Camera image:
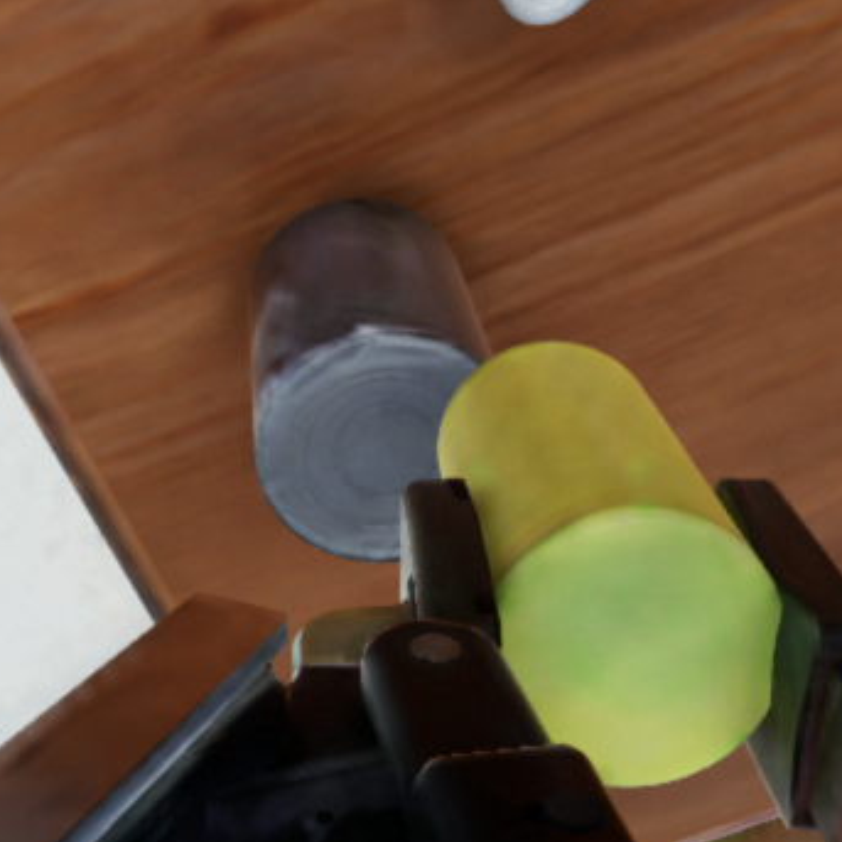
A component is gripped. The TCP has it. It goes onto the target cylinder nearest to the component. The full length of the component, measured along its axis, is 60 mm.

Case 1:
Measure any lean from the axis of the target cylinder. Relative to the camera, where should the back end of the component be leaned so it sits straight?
Away from the camera
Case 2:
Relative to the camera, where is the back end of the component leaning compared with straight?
Toward the camera
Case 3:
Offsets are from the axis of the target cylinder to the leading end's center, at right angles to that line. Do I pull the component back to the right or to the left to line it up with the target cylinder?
left
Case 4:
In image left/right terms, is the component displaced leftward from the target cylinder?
No
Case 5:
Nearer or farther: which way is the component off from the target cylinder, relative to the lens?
Nearer
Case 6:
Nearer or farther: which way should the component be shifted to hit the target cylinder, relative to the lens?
Farther
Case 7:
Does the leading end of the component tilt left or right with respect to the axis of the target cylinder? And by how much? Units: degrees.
Right, 1°
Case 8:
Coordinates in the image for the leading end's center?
(546, 444)
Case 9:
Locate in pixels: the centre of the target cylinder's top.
(387, 453)
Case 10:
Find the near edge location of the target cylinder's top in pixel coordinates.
(350, 339)
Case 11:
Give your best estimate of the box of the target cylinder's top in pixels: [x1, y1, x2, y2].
[254, 334, 519, 564]
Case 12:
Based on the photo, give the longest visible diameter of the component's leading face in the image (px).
220 px
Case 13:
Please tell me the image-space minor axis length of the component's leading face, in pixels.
203 px
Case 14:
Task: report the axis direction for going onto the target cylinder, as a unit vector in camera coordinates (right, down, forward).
[-0.06, -0.45, 0.89]
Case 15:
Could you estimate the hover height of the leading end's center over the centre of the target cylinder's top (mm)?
35.7 mm
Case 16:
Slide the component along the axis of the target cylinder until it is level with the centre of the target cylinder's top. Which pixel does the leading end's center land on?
(501, 332)
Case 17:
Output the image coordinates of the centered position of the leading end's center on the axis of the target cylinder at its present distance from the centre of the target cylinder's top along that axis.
(413, 579)
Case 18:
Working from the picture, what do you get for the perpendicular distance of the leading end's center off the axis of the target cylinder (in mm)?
27.5 mm
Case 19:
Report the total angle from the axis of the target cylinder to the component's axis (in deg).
10°
